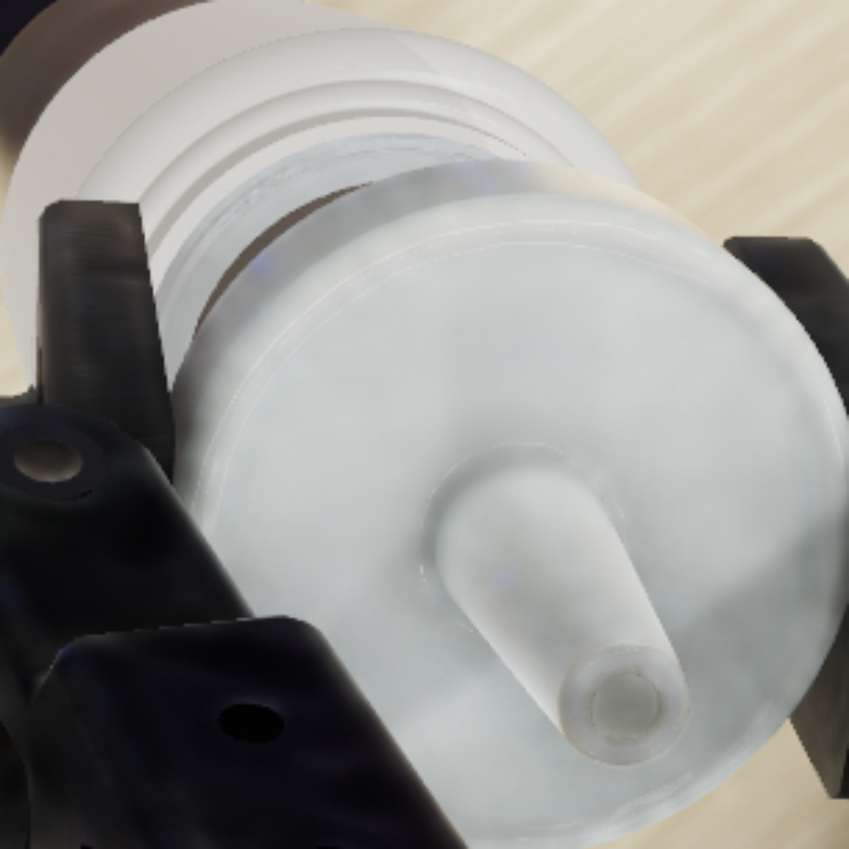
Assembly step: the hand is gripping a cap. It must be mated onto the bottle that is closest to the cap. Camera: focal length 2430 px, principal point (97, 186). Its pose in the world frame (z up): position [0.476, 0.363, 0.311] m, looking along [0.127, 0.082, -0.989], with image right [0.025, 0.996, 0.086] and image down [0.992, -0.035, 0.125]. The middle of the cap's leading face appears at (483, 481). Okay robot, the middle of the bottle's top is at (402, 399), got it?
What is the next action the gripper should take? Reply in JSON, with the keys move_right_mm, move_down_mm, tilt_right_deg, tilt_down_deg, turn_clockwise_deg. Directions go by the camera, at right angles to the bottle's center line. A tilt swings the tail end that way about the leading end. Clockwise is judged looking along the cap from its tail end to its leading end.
{"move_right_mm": -1.1, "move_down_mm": -1.2, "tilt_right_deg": 2, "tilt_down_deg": -4, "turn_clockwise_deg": 0}
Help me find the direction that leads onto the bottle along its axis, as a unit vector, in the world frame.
[0.00, 0.00, -1.00]
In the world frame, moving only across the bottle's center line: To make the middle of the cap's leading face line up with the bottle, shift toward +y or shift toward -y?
-y
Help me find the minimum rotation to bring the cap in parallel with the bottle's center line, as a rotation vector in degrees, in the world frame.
[-2, -4, 0]
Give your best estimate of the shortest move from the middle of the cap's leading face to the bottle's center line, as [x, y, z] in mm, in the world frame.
[-1.2, -1.1, 0.0]
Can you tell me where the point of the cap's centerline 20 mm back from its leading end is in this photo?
(560, 600)
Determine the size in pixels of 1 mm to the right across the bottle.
14.5
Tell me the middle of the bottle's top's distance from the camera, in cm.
16.7 cm
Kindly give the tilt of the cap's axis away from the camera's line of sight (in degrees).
22
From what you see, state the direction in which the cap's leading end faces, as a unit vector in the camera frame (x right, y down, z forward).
[-0.05, -0.19, 0.98]
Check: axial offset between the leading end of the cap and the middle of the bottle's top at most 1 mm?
No
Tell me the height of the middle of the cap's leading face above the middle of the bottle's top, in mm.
18.2
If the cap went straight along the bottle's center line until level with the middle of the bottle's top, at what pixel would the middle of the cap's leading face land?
(418, 415)
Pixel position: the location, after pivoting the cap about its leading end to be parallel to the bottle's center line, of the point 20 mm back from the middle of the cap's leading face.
(575, 574)
